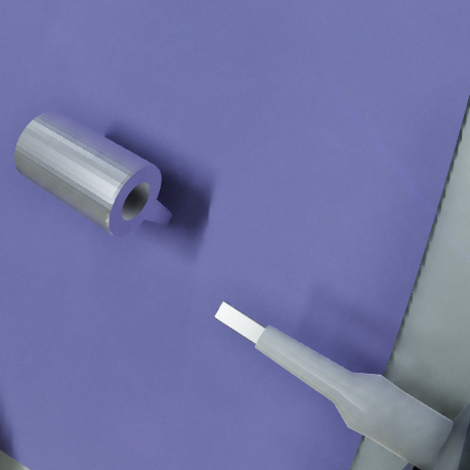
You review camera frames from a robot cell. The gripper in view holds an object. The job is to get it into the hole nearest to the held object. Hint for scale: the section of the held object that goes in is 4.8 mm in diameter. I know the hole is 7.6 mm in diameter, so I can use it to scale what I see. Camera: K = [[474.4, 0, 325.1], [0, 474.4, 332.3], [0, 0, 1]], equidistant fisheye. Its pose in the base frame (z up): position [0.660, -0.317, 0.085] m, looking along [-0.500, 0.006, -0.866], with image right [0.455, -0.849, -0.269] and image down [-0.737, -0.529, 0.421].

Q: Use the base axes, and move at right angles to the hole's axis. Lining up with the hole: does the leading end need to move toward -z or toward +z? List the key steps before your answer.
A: Move toward the bottom of the picture ≈ -7.5 mm, along [-0.85, 0.00, 0.52]
Move further from the camera ≈ 6.7 mm, along [-0.52, 0.00, -0.85]
z: -7.5 × 0.52 + 6.7 × -0.85 = -9.6 mm
So: -z

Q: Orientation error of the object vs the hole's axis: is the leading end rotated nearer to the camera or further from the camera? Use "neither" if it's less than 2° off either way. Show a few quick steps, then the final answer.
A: If it were straight, the object would be seen about 77° from end-on
It's seen about 76° from end-on
Its tail end leans 77 - 76 = 1° nearer to the camera, so its leading end points further from the camera
So: neither

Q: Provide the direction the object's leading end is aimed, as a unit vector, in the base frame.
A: [0.00, 1.00, -0.02]

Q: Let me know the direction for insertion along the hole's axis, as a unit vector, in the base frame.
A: [0.00, 1.00, 0.00]

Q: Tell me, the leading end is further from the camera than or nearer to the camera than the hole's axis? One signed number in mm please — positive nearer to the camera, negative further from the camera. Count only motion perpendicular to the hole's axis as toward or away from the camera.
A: 6.7

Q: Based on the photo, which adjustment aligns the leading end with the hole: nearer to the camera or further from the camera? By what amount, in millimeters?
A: Further, 6.7 mm

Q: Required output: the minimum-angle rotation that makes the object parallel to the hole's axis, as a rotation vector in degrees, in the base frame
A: [1, 0, 0]

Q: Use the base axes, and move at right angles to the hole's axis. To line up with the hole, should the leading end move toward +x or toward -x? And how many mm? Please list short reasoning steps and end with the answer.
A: Move toward the bottom of the picture ≈ -7.5 mm, along [-0.85, 0.00, 0.52]
Move further from the camera ≈ 6.7 mm, along [-0.52, 0.00, -0.85]
x: -7.5 × -0.85 + 6.7 × -0.52 = 2.9 mm
So: +x, 2.9 mm
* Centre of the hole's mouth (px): (136, 201)
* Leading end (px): (219, 308)
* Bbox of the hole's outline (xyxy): [121, 182, 149, 220]
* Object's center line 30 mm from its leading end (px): (388, 415)
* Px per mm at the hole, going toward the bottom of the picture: 5.7
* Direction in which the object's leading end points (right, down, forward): [-0.84, -0.53, 0.02]
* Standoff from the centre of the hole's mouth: 25.2 mm
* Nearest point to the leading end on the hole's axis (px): (252, 272)
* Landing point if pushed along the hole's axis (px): (97, 228)
